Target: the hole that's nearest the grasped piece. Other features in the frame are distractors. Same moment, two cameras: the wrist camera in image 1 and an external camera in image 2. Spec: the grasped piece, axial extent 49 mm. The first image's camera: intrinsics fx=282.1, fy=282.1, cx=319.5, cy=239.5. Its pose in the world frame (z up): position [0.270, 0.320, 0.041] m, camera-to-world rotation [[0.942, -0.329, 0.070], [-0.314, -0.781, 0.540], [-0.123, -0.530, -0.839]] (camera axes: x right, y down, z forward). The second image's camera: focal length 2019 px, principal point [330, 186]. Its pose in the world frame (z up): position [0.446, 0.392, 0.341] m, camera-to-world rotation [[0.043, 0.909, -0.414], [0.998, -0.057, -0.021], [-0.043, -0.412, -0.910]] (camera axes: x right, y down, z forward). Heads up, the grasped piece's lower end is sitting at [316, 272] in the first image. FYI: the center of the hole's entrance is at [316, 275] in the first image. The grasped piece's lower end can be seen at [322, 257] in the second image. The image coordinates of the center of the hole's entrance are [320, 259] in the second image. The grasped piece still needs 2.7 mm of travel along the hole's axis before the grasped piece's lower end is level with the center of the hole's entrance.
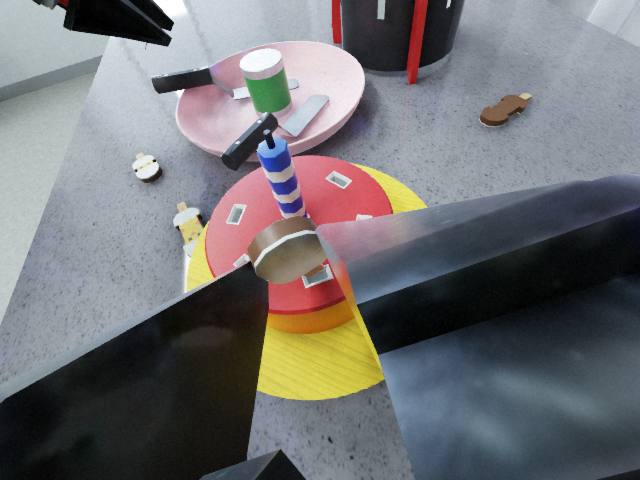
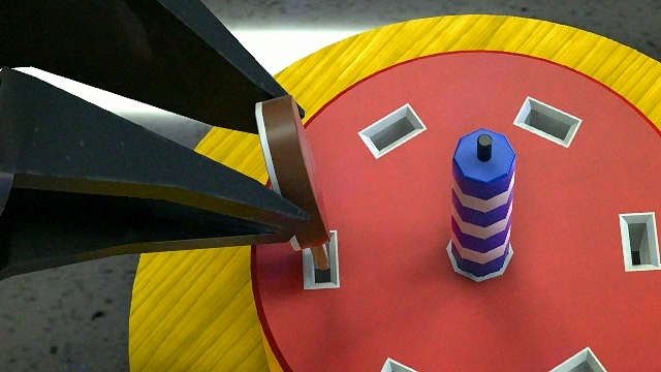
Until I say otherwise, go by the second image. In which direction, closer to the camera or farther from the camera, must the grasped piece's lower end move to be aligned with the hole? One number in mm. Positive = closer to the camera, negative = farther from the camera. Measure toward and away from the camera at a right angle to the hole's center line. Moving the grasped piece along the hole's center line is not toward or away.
-0.6
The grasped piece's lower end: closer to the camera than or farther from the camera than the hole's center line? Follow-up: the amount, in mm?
0.6 mm closer
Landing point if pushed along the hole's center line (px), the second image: [322, 261]
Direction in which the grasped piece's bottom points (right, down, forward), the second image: [0.19, 0.59, 0.78]
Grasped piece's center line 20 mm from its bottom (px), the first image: [302, 261]
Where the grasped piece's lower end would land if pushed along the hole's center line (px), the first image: [317, 274]
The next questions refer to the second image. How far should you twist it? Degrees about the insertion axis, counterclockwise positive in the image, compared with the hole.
-8
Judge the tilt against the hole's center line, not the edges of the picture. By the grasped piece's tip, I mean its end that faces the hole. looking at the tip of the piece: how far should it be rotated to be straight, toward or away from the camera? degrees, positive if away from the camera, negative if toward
+14°
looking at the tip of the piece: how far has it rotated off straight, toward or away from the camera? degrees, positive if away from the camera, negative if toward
-14°
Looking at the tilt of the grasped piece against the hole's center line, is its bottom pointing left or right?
Right
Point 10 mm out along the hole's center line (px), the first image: [314, 266]
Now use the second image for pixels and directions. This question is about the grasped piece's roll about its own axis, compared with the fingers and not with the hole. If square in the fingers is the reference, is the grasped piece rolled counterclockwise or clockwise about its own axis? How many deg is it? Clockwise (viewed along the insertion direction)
11 degrees counterclockwise
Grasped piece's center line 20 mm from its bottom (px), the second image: [304, 205]
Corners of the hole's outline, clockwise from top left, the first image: [303, 274], [326, 266], [330, 276], [306, 285]
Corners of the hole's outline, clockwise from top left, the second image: [306, 236], [332, 234], [334, 283], [308, 284]
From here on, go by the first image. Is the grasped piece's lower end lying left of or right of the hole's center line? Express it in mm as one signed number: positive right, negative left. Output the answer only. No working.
0.5
